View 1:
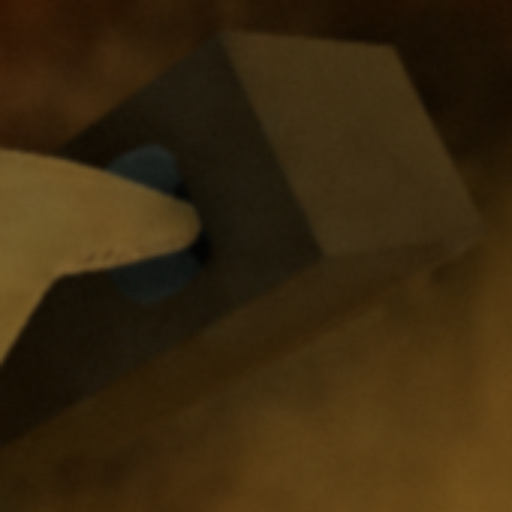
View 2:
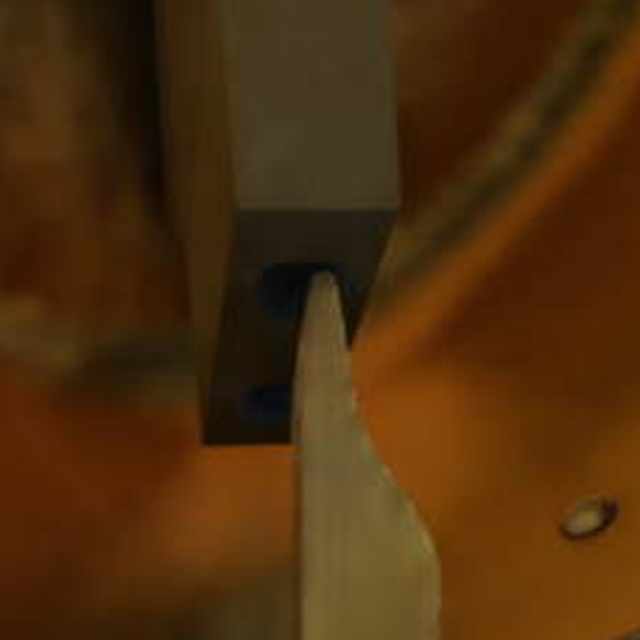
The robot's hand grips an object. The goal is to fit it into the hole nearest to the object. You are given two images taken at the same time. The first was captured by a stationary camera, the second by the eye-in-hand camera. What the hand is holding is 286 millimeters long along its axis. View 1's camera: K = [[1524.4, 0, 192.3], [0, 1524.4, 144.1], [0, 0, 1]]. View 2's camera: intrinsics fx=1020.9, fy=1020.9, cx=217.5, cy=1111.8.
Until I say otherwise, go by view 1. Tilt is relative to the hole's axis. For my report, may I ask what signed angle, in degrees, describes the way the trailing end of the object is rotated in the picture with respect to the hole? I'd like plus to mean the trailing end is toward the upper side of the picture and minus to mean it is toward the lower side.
+5°
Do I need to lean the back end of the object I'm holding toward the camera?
No.
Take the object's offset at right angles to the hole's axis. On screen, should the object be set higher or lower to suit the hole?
higher
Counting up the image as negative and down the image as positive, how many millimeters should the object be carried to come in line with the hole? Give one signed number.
-0.8 mm
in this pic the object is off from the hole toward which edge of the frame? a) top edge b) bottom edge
b
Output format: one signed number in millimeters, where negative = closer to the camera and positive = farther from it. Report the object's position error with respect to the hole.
-5.0
